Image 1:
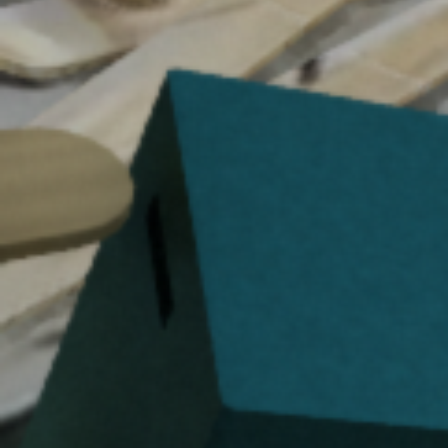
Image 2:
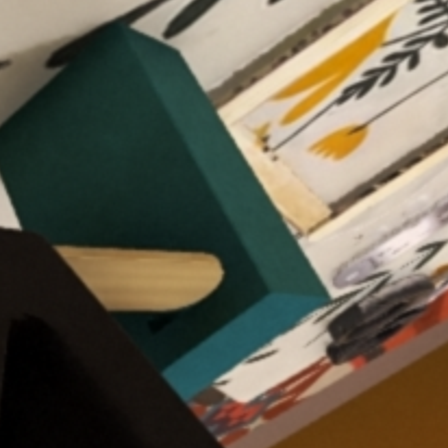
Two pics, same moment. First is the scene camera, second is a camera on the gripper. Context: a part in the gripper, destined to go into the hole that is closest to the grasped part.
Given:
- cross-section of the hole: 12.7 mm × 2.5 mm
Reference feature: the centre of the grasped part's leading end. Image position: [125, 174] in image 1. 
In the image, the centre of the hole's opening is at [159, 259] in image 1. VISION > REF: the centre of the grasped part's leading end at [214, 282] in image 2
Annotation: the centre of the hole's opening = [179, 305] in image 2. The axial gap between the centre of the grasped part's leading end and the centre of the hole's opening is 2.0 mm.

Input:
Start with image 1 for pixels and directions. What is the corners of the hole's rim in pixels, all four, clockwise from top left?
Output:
[156, 189], [173, 306], [162, 333], [145, 215]
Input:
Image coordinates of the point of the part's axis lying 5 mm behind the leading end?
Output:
[55, 186]
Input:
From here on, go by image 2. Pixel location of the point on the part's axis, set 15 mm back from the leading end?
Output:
[131, 280]
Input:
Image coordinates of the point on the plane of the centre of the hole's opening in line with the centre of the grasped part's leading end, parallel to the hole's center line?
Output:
[220, 283]
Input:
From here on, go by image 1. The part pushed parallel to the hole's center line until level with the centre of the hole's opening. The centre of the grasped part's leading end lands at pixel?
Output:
[153, 178]
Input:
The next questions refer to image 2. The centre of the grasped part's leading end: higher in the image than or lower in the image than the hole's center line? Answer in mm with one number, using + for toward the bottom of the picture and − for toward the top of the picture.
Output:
-4
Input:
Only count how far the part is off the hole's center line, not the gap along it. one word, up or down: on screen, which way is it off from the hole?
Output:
up
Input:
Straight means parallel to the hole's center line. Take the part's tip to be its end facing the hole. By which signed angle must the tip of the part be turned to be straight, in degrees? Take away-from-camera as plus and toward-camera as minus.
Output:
+19.8°
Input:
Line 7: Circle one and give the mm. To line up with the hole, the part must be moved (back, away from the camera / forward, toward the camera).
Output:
Back, away from the camera, 7 mm
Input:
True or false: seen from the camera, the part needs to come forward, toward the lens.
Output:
False
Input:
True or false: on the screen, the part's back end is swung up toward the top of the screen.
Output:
False
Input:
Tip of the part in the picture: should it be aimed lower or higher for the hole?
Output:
lower
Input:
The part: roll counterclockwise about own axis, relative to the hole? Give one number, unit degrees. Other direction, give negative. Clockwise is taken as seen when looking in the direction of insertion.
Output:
+0.9
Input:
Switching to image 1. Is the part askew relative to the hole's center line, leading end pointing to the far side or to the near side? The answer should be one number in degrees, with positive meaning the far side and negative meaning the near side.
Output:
+8.9
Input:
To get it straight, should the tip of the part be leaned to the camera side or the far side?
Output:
Lean it 8.9° to the camera side.
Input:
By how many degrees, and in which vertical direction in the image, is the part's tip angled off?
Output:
18.0° up
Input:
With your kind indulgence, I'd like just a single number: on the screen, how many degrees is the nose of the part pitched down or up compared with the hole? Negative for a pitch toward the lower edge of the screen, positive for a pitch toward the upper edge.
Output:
+18.0°
